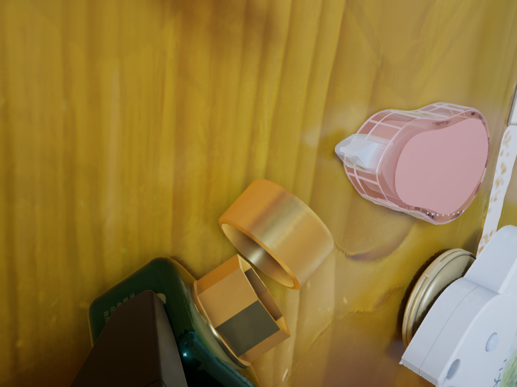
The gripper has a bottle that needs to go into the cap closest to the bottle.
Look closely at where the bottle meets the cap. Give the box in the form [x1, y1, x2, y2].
[100, 87, 400, 387]
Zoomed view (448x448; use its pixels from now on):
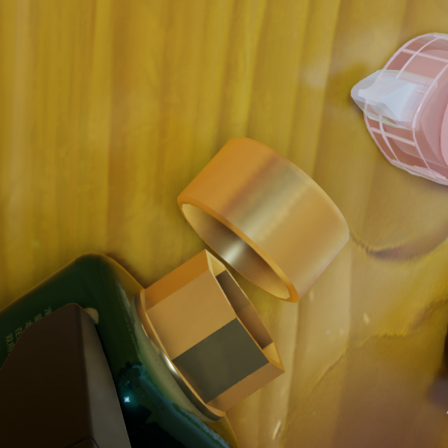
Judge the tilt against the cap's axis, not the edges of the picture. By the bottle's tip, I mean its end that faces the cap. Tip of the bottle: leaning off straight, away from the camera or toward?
Toward
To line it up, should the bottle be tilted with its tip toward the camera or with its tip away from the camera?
Tilt it 16° with its tip away from the camera.
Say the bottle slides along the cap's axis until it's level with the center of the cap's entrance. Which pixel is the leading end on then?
[275, 273]
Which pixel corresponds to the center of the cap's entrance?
[234, 251]
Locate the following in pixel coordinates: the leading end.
[246, 308]
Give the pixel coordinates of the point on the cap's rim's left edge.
[181, 205]
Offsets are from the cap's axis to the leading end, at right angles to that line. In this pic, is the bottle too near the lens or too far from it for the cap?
Too near
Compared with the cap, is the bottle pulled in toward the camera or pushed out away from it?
Pulled in
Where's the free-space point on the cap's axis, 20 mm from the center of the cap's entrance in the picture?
[164, 332]
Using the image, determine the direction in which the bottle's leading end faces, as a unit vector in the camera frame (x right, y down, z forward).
[0.82, -0.57, -0.02]
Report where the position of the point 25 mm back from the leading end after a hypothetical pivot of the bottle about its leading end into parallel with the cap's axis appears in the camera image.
[151, 421]
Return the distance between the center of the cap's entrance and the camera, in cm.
15.6 cm
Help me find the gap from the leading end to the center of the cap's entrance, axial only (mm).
8.1 mm
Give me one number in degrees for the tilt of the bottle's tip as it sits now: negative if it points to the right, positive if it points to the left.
-15°
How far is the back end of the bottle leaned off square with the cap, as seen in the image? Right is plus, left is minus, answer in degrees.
-15°
